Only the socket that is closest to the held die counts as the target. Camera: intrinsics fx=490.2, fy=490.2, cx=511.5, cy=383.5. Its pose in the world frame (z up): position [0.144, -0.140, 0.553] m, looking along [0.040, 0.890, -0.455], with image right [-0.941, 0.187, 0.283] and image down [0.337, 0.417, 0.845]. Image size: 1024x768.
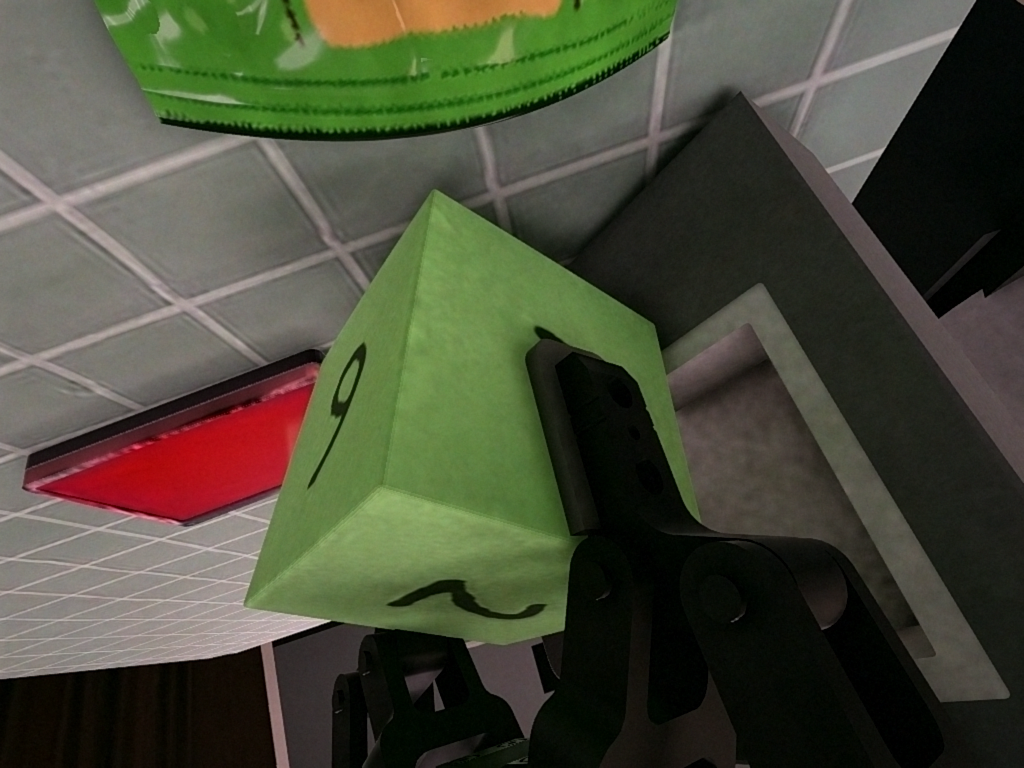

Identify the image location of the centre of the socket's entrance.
(689, 517)
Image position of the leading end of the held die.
(581, 486)
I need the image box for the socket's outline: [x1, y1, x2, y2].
[559, 320, 938, 687]
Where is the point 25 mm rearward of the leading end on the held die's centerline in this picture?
(510, 460)
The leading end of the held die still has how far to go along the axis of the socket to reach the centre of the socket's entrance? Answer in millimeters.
14.7 mm
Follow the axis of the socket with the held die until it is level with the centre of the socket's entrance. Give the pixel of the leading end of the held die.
(616, 483)
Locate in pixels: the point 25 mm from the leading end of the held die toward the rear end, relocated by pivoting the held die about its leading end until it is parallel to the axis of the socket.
(512, 492)
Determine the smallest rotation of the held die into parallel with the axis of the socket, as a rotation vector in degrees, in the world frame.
[-14, -13, 3]
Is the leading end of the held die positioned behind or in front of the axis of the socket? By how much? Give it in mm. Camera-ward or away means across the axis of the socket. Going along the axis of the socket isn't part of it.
22.4 mm behind
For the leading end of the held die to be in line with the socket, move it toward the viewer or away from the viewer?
toward
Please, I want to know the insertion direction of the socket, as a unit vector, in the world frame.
[-0.69, 0.72, 0.00]
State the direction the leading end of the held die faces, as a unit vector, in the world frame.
[-0.62, 0.72, 0.33]
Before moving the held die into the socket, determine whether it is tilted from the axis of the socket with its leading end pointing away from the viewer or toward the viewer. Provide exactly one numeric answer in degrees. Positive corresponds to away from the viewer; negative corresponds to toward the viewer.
-2
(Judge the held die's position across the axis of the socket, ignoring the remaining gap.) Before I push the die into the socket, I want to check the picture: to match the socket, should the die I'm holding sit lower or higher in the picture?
lower
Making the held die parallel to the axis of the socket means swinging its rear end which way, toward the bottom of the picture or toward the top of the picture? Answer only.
down
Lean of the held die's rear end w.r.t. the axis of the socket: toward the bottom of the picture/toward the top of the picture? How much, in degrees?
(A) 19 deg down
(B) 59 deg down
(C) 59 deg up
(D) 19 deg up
D
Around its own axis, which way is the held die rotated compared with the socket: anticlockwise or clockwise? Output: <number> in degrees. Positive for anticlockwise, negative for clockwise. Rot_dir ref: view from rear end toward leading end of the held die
1
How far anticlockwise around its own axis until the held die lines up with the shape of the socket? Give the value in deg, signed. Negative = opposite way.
-1
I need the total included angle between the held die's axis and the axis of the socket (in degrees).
19
